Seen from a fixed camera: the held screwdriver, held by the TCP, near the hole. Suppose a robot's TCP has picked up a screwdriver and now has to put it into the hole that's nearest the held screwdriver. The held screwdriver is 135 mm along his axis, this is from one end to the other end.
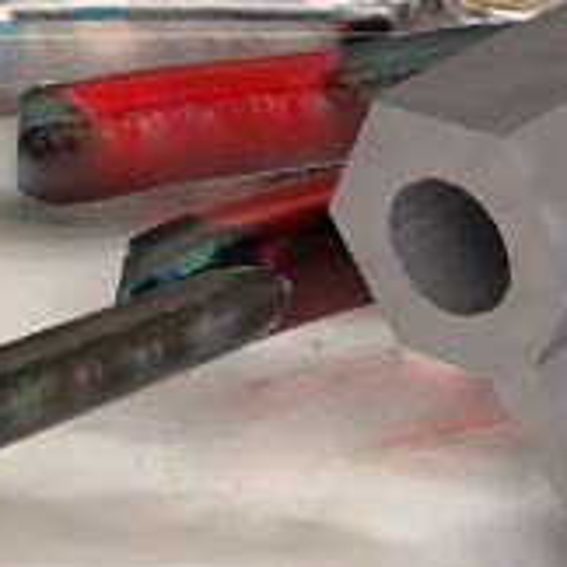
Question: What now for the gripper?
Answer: Swing the screwdriver's back end 6 degrees toward the bottom of the picture and 9 degrees further from the camera, pivoting on its leading end. Move the screwdriver 3.8 mm toward the bottom of the picture. Then push it straight in.
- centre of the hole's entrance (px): (448, 248)
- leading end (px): (284, 287)
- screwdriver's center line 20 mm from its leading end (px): (75, 367)
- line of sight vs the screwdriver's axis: 45 degrees
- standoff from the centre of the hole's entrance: 15.9 mm
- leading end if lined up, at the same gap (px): (311, 333)
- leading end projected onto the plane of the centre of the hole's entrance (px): (424, 206)
